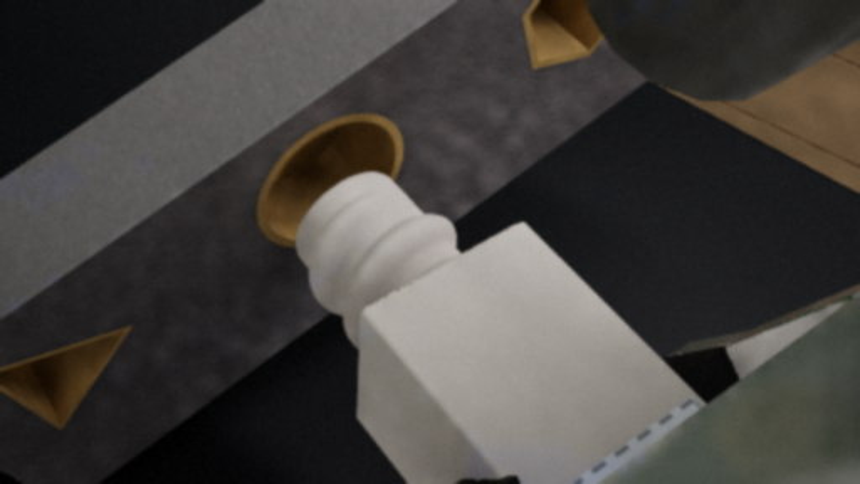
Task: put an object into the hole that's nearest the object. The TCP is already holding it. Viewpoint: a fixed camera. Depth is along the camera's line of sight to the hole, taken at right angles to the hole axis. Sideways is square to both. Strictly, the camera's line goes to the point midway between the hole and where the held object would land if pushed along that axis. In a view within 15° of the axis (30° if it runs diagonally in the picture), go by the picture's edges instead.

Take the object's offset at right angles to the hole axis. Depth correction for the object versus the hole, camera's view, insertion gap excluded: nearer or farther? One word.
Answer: farther

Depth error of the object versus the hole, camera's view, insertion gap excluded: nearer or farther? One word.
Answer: nearer

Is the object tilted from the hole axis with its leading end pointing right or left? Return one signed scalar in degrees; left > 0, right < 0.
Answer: 2

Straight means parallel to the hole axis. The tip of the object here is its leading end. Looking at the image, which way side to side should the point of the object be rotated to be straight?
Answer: Right

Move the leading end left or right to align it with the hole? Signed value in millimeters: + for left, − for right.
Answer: -2.1

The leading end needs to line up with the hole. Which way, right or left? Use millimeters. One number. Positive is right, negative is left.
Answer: 2.1

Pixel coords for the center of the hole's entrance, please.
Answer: (332, 183)

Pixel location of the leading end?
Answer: (345, 217)

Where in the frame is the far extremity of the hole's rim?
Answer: (359, 215)

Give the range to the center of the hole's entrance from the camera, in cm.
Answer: 18.2 cm

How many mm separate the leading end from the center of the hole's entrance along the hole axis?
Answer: 9.4 mm

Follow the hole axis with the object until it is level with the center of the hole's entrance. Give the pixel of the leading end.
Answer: (316, 182)
